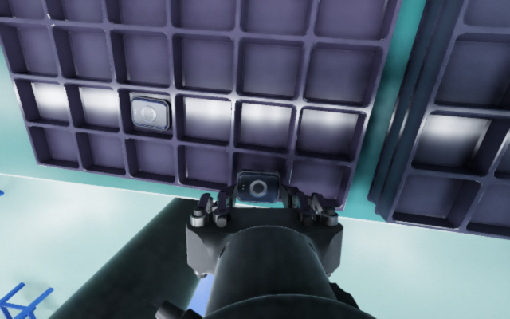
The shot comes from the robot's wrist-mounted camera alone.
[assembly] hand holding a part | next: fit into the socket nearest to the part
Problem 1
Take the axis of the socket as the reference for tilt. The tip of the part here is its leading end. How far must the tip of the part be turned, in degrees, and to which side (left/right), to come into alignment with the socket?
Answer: 8 degrees, right

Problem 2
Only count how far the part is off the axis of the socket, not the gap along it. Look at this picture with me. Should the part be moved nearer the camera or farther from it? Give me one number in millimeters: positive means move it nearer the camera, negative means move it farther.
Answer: +6.9 mm

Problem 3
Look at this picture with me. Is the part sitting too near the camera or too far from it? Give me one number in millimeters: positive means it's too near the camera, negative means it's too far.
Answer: -6.9 mm

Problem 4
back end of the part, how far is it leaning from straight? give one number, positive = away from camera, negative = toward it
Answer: -9°
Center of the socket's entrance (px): (258, 176)
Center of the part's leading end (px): (258, 185)
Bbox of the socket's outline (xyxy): [230, 151, 289, 200]
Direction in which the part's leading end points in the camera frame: [-0.02, -0.22, 0.98]

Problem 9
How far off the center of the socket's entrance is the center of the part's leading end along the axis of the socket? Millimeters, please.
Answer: Can't tell exactly at this size: about 0 to 22 mm. A closer look would help.
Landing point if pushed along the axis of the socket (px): (259, 181)
